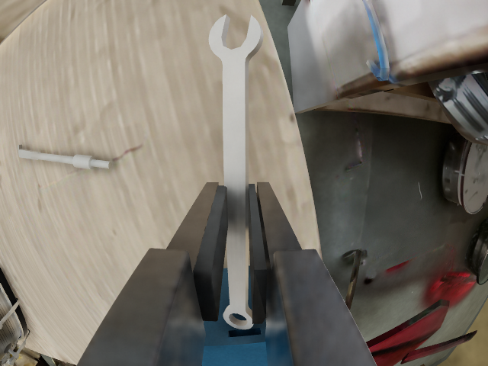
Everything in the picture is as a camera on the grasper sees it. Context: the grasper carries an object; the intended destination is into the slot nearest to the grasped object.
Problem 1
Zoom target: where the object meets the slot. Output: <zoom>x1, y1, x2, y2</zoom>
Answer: <zoom>170, 220, 300, 350</zoom>
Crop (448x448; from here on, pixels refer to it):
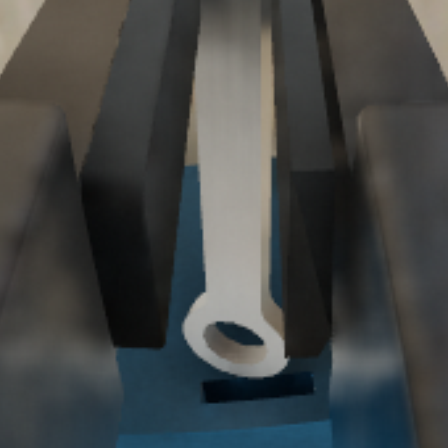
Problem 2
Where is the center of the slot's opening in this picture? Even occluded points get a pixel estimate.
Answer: x=256, y=388
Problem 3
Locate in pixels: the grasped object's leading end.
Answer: x=240, y=365
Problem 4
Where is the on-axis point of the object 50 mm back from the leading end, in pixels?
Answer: x=231, y=71
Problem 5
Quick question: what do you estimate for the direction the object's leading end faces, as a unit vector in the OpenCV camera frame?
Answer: [0.01, 0.96, 0.27]
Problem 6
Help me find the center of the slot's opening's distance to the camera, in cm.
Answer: 11.3 cm
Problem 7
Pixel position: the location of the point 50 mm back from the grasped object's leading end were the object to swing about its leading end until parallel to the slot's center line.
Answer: x=185, y=62
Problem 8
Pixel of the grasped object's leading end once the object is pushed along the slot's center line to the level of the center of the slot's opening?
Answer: x=241, y=371
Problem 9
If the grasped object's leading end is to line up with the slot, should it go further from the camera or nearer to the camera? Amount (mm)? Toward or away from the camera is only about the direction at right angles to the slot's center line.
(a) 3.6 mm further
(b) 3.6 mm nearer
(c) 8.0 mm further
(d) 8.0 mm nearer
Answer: b
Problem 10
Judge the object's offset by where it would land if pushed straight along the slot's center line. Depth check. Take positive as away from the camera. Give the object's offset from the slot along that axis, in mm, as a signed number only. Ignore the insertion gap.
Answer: +3.6
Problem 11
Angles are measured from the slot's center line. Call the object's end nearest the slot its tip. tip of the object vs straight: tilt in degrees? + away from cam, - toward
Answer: +3.6°
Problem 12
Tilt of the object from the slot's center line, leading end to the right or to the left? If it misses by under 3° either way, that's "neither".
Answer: left
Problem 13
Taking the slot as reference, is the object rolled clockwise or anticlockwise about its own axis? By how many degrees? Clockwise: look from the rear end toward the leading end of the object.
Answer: clockwise, 20.7°
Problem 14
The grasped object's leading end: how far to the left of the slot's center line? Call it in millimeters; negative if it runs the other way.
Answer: 1.6
